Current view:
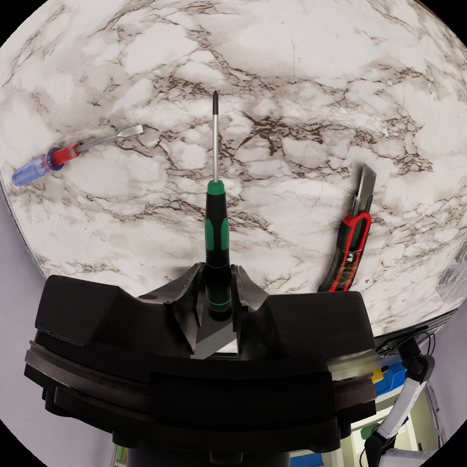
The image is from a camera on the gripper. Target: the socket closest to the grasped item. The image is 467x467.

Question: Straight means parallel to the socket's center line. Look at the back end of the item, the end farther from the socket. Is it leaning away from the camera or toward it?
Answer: Away
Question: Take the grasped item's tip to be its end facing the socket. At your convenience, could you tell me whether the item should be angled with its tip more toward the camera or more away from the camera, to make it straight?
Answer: Away
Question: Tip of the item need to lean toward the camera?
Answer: No
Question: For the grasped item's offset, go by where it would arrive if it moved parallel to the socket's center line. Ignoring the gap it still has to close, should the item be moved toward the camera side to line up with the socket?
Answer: No
